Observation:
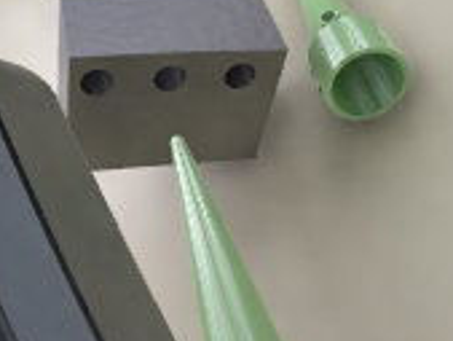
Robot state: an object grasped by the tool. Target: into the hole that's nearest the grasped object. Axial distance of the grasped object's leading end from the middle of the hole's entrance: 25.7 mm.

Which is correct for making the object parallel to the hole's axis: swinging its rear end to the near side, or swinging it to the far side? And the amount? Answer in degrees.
Near side, 1°
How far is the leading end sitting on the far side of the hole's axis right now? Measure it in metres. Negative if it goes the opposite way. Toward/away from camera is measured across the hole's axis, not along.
-0.0016
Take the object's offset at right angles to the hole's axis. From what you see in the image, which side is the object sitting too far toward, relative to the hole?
The left
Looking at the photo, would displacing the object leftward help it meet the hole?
No
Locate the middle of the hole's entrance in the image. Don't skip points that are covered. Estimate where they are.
(169, 78)
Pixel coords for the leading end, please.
(176, 137)
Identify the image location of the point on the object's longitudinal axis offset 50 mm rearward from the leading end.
(224, 288)
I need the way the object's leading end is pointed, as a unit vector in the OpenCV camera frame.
[-0.28, -0.79, 0.55]
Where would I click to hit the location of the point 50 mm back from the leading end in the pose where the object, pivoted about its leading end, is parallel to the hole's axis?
(219, 288)
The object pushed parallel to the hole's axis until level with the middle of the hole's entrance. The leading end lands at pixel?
(159, 78)
